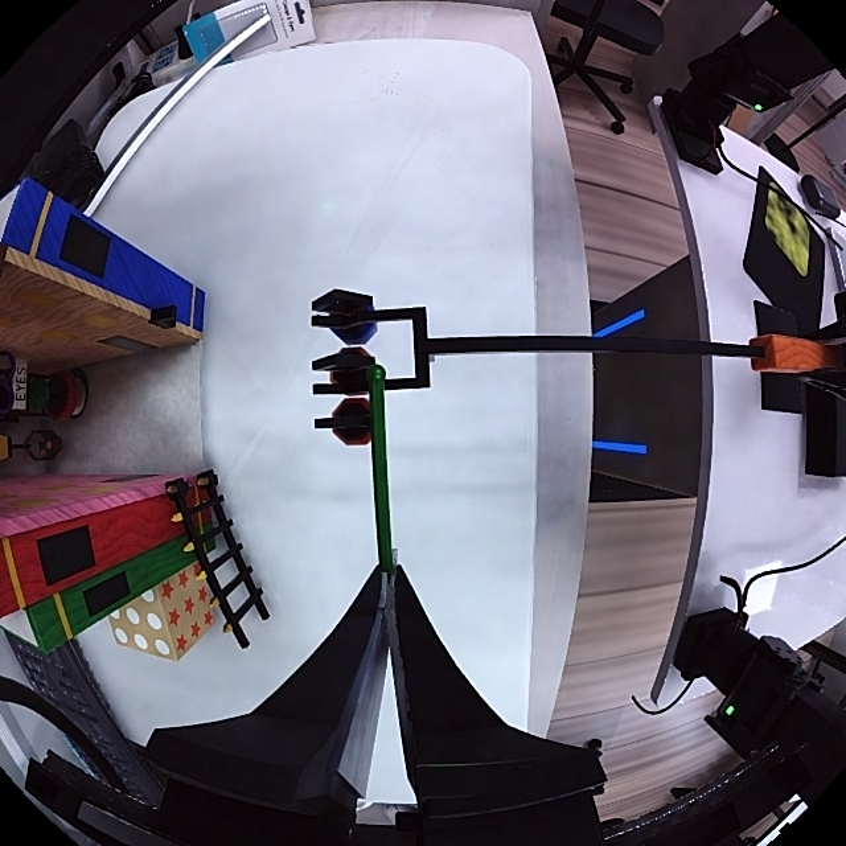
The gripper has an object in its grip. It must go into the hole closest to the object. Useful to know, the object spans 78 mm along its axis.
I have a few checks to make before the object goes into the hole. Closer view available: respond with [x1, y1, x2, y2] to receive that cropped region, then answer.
[290, 330, 470, 510]
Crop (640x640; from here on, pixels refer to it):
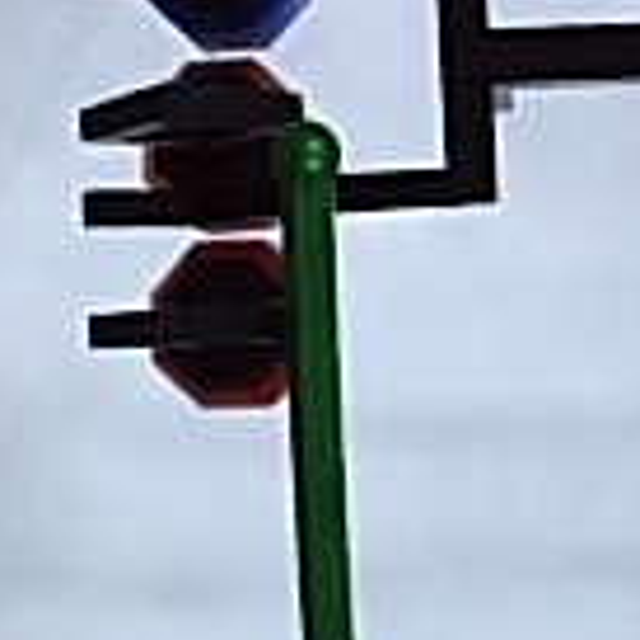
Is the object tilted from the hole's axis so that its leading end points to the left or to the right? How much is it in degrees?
0°
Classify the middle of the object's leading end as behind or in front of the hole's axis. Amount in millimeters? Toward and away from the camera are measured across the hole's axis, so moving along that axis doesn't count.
Unclear from this view: probably between 16.0 mm in front and 5.0 mm in front. A closer look or another angle would help.
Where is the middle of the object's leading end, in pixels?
(304, 119)
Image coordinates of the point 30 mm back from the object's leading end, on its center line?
(321, 512)
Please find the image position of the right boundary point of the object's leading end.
(336, 118)
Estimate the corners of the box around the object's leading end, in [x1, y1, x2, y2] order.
[273, 116, 336, 122]
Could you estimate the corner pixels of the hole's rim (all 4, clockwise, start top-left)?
(120, 139), (175, 124), (261, 130), (203, 143)
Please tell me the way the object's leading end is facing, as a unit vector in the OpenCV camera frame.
[-0.03, -1.00, -0.08]
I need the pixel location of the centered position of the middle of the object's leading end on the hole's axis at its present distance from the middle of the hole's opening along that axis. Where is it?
(190, 142)
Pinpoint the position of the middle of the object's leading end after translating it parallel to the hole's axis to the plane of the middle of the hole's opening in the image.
(304, 110)
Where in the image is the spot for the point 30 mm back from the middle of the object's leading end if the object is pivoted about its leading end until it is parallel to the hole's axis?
(325, 516)
